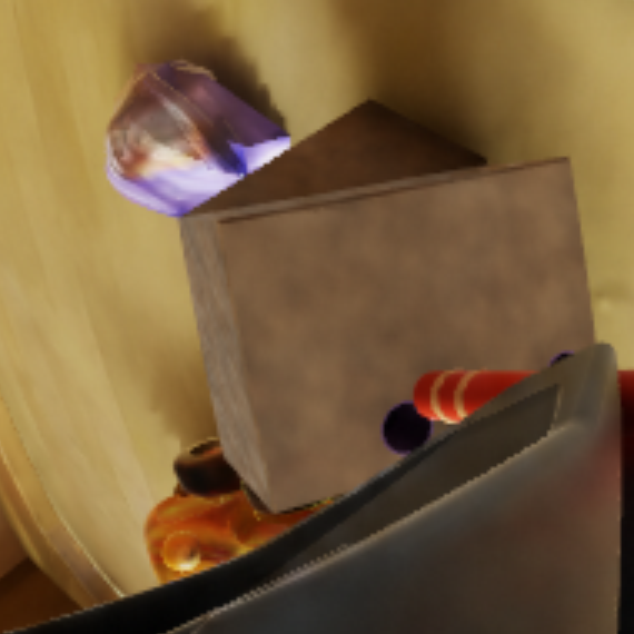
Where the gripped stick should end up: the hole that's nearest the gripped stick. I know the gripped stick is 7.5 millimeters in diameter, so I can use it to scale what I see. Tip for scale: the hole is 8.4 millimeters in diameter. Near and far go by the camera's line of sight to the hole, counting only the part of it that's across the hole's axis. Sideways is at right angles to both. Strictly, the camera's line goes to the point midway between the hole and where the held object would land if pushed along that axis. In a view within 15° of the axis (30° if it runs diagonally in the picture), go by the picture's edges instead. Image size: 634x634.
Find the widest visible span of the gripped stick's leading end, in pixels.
48 px
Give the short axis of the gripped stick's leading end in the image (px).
43 px
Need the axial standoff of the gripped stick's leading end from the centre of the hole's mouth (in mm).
9.7 mm
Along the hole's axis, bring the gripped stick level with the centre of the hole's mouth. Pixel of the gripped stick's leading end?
(402, 383)
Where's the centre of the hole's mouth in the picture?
(407, 428)
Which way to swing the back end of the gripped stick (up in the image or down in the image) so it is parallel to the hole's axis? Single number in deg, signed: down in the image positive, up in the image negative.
8.5
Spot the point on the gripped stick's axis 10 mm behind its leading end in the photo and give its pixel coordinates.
(464, 396)
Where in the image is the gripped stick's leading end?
(430, 394)
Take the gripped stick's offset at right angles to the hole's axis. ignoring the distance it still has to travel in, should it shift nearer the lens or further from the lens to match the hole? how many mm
further from the lens, 4.3 mm
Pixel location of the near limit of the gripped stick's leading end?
(410, 385)
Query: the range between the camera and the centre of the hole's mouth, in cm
13.7 cm
